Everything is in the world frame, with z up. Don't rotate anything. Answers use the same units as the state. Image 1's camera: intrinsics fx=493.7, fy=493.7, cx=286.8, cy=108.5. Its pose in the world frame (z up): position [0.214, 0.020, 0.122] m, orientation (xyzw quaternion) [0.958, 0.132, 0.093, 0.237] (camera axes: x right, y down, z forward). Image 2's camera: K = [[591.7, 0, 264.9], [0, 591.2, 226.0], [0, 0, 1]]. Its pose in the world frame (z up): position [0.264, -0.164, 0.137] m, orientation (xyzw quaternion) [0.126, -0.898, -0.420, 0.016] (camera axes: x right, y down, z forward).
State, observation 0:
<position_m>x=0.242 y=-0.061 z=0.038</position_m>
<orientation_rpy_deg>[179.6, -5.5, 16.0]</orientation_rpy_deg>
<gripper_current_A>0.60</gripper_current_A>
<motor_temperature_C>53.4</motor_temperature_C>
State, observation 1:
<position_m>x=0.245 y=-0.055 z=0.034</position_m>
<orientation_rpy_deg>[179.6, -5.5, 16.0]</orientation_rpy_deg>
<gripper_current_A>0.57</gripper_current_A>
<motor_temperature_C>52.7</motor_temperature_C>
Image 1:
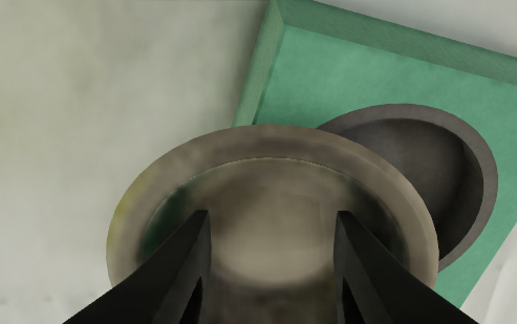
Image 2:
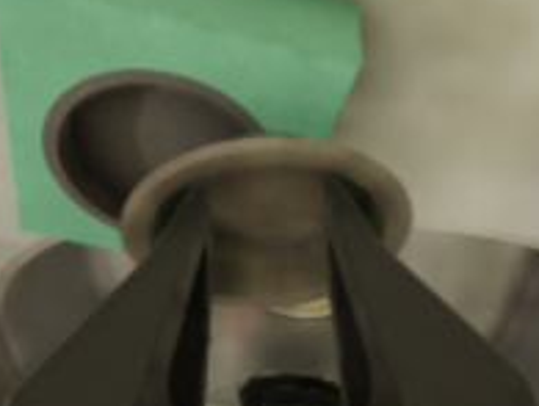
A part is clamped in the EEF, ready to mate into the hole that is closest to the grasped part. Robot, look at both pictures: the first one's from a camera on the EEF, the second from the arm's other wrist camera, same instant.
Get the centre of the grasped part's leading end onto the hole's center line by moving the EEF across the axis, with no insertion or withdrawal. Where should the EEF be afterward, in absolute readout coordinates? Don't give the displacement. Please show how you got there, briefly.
Now at x=0.245 y=-0.055 z=0.034
Move by x=0.027 y=0.006 z=0.000
x: 0.245 + 0.027 = 0.272
y: -0.055 + 0.006 = -0.049
z: 0.034 + 0.000 = 0.034
Final answer: x=0.272 y=-0.049 z=0.034
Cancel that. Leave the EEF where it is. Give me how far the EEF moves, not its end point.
x=0.000 y=0.000 z=0.000
